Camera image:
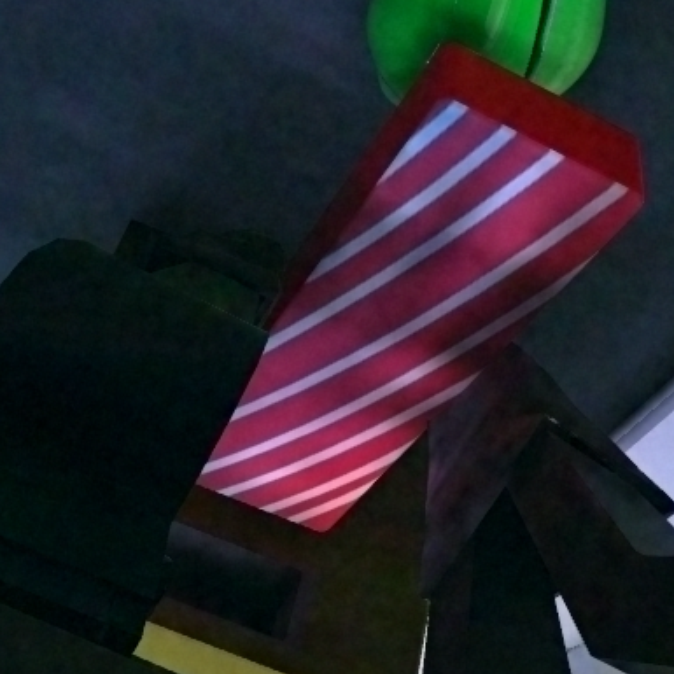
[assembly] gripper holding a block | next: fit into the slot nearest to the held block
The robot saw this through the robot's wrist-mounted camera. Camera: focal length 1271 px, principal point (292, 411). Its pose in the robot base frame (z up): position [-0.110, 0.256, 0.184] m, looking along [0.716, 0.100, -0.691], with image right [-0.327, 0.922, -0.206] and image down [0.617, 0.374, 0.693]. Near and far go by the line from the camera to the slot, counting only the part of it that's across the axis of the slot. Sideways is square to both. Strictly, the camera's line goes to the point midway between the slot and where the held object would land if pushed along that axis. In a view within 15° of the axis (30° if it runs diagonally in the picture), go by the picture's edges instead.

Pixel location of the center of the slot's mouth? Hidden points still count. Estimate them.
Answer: (206, 572)

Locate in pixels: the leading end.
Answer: (251, 476)

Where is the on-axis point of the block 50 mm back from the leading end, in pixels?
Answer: (422, 270)

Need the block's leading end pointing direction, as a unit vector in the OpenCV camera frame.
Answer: [-0.44, 0.54, 0.72]

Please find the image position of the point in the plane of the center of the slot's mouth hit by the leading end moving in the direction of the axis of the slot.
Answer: (226, 525)

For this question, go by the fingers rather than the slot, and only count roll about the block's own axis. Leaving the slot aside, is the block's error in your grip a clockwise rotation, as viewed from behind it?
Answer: No

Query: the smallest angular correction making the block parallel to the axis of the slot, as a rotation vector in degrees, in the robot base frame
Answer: [0, -2, 8]

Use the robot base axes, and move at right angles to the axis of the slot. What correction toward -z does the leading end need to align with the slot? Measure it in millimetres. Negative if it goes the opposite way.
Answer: -9.8

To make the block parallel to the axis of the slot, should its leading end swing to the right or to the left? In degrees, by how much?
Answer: right, 8°

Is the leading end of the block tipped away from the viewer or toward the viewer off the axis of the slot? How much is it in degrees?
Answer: 0°

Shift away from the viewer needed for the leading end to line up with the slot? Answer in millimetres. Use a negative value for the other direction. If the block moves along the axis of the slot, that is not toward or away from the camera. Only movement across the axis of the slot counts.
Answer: -9.8

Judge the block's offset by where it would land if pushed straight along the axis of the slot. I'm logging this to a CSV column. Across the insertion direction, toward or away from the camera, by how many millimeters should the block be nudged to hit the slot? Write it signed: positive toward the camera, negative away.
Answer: 9.8

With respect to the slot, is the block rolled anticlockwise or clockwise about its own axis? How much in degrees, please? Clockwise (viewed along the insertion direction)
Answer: anticlockwise, 6°

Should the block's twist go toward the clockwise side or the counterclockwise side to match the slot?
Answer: clockwise

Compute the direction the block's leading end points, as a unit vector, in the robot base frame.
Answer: [0.99, -0.13, -0.03]

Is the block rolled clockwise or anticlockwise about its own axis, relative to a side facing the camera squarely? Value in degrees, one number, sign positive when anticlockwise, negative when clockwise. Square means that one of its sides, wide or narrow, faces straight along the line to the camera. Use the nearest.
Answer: 23

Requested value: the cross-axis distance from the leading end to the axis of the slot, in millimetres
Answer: 9.8 mm
